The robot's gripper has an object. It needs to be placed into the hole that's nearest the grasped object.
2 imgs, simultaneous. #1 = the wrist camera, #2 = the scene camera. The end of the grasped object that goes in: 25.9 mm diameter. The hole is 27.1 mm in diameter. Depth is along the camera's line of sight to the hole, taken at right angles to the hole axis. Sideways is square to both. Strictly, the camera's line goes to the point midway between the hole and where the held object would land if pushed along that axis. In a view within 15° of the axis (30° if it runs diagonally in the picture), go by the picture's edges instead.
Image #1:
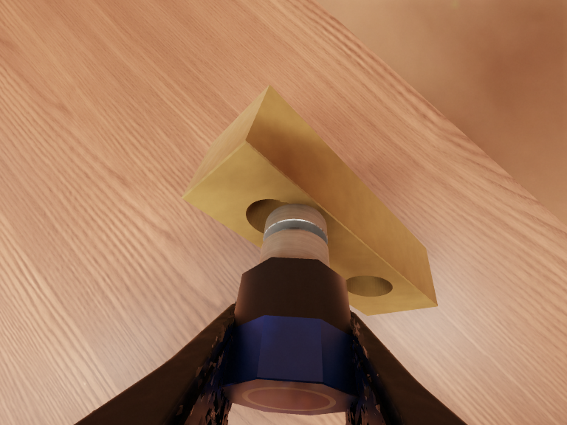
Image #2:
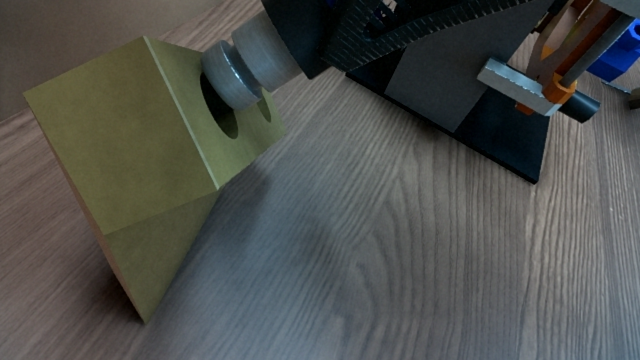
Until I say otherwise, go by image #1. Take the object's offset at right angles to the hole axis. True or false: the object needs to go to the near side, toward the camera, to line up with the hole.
False

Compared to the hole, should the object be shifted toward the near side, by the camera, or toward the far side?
Toward the far side, 3.0 mm.

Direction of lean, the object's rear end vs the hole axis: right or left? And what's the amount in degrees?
Right, 5°

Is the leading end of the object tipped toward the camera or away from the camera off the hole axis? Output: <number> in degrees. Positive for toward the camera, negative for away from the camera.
-8
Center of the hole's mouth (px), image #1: x=275, y=219
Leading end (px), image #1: x=295, y=224
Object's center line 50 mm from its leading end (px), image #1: x=290, y=347
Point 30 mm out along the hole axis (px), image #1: x=260, y=282
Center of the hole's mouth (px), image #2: x=220, y=106
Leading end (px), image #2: x=221, y=84
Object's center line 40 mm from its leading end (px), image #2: x=308, y=25
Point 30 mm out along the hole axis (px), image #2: x=292, y=75
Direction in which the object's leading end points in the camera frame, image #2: [-0.85, 0.49, 0.19]
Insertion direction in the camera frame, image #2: [-0.93, 0.35, 0.14]
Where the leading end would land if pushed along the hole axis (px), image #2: x=216, y=86
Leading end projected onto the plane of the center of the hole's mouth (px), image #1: x=296, y=220
